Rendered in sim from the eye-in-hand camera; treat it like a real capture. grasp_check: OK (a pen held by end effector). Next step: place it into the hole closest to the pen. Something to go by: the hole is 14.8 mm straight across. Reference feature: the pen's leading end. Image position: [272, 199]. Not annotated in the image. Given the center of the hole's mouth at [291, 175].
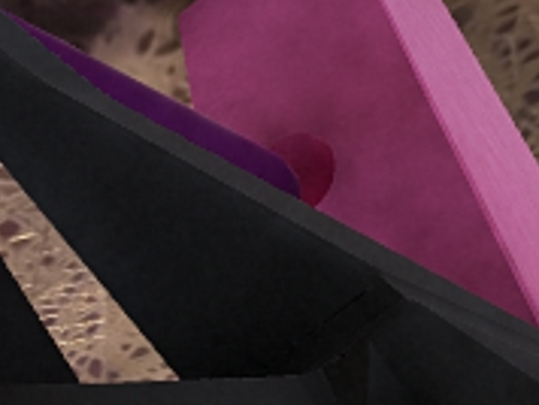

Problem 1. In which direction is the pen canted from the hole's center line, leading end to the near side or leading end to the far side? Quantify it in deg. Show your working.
Leading end at [272, 199]
10 mm back along its center line: [223, 175]
If it were straight, that would be at [228, 174]
The difference has a component of 3.2 px to the far side
At about 4.67 px/mm, that's 3.2 / 4.67 = 0.7 mm
Its tail end leans asin(0.7 / 10) = 4° that way, so its leading end points to the near side
So: 4 degrees to the near side
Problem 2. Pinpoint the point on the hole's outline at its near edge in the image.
[326, 194]
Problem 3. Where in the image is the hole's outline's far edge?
[261, 159]
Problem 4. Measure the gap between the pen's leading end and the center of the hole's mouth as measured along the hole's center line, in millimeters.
1.6
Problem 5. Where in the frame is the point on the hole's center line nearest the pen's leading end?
[285, 171]
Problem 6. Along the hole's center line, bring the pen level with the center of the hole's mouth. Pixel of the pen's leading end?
[278, 203]
